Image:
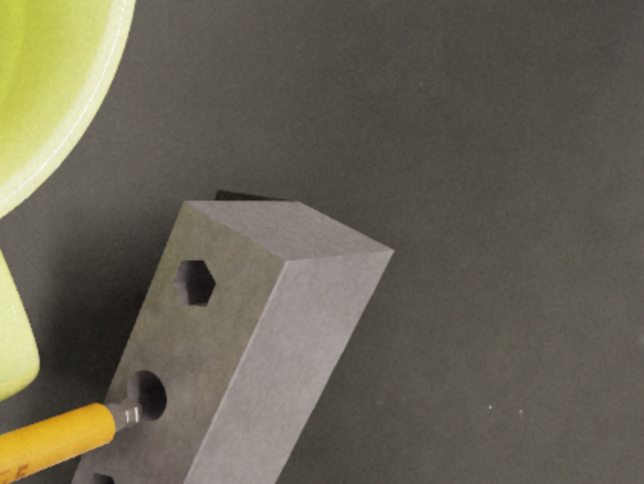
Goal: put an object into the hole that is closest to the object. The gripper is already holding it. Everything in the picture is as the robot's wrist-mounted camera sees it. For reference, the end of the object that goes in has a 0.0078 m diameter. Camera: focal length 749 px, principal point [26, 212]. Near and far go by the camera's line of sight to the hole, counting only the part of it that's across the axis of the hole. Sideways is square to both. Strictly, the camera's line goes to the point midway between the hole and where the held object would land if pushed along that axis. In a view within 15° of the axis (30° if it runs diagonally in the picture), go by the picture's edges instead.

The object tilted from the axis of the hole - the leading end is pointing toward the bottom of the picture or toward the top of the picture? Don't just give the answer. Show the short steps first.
Leading end at [135, 409]
30 mm back along its center line: [30, 449]
If it were straight, that would be at [26, 441]
The difference has a component of 9.3 px toward the bottom of the picture
At about 5.94 px/mm, that's 9.3 / 5.94 = 1.6 mm
Its rear end leans asin(1.6 / 30) = 3° that way, so its leading end points toward the top of the picture
Answer: Up
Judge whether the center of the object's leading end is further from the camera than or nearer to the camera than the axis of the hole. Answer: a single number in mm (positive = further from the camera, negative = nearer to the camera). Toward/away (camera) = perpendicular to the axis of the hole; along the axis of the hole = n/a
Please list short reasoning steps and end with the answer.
Leading end at [135, 409], hole at [146, 395]
Gap along the axis ≈ 0.5 mm
Pushed straight in, it lands at [136, 409]
Its miss has a component of 13.4 px further from the camera
Scale that way ≈ 3.74 px/mm
Offset = 13.4 / 3.74 = 3.6 mm
Answer: +3.6
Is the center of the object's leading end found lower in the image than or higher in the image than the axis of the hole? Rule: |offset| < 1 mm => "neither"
Lower
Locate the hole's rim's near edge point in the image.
[165, 390]
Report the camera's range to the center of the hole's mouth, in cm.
15.7 cm
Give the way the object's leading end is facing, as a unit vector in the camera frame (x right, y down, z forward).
[0.72, -0.05, 0.70]
